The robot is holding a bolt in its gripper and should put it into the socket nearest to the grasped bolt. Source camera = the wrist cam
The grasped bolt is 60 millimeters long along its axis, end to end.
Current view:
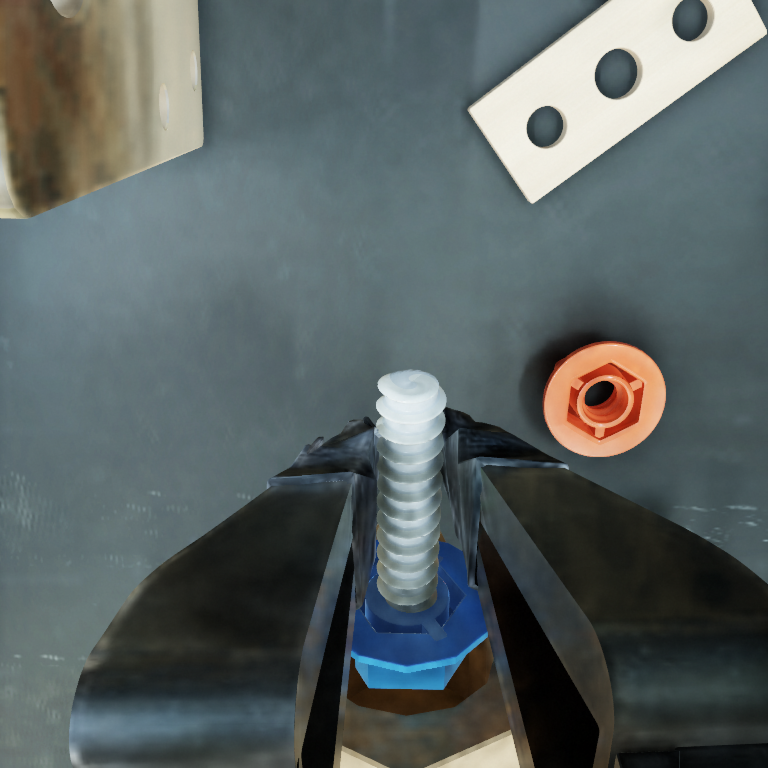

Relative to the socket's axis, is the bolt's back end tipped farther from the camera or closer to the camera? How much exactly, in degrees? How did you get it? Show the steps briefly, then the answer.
If it were straight, the bolt would be seen about 52° from end-on
It's seen about 42° from end-on
Its back end leans 52 - 42 = 10° closer to the camera, so its leading end points farther from the camera
So: 10 degrees closer
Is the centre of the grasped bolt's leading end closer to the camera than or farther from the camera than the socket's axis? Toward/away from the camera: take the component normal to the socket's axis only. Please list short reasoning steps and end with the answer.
Leading end at [405, 641], socket at [406, 651]
Gap along the axis ≈ 3.9 mm
Pushed straight in, it lands at [406, 657]
Its miss has a component of 5.1 px closer to the camera
Scale that way ≈ 3.25 px/mm
Offset = 5.1 / 3.25 = 1.6 mm
So: Closer
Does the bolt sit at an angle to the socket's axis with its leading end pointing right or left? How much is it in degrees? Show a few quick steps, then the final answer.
Leading end at [405, 641]
50 mm back along its center line: [410, 434]
If it were straight, that would be at [405, 409]
The difference has a component of 5.0 px right
At about 5.76 px/mm, that's 5.0 / 5.76 = 0.9 mm
Its back end leans asin(0.9 / 50) = 1° that way, so its leading end points left
So: 1 degree left
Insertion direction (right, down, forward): [0.01, 0.94, 0.35]
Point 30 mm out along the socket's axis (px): [406, 522]
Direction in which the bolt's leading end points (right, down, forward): [0.00, 0.86, 0.51]
